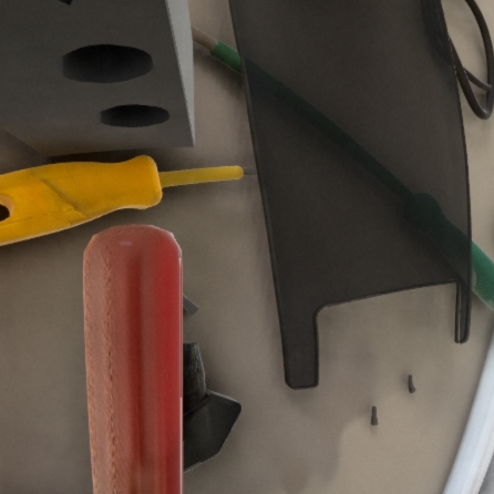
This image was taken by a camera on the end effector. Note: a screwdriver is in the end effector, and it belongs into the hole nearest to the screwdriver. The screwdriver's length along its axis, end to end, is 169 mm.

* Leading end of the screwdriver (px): (132, 224)
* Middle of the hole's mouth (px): (104, 65)
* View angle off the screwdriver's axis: 84°
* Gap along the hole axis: 34.1 mm
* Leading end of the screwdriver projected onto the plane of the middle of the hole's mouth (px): (132, 55)
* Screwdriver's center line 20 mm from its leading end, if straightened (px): (134, 333)

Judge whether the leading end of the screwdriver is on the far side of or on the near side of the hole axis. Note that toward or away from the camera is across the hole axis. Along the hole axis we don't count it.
Near side

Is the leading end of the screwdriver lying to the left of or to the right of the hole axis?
Right

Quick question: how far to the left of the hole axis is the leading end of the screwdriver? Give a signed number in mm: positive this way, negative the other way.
-5.2
